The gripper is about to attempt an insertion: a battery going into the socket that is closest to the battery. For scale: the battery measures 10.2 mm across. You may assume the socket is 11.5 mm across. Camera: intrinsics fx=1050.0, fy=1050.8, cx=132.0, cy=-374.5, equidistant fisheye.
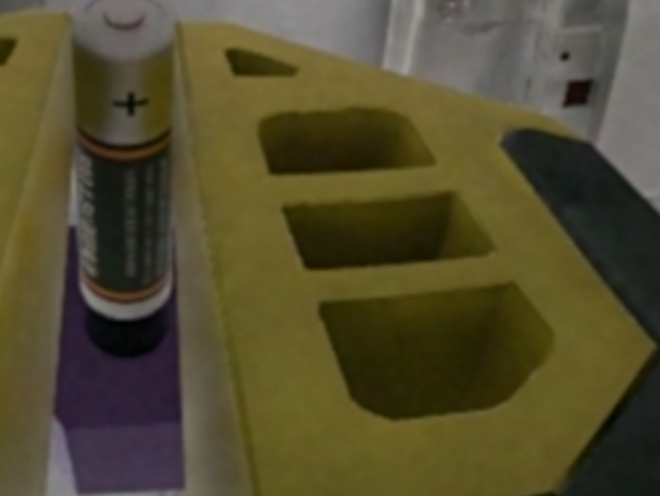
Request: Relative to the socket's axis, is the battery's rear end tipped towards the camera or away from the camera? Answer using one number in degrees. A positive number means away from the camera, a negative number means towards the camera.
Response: 11
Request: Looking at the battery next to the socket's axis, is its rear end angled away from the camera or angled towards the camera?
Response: Away
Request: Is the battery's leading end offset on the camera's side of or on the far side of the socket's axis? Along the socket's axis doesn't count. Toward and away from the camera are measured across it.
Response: Camera's side
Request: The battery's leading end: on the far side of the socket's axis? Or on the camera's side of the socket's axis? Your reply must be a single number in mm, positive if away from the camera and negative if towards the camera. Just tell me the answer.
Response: -3.4
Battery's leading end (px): (125, 285)
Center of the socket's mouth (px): (126, 320)
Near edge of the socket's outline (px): (127, 358)
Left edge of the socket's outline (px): (83, 319)
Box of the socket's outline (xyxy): [83, 282, 170, 358]
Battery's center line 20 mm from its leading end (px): (125, 183)
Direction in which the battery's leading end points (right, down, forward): [0.00, 0.93, 0.36]
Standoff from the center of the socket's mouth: 21.1 mm
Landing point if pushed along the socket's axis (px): (126, 342)
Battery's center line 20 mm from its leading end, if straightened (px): (125, 213)
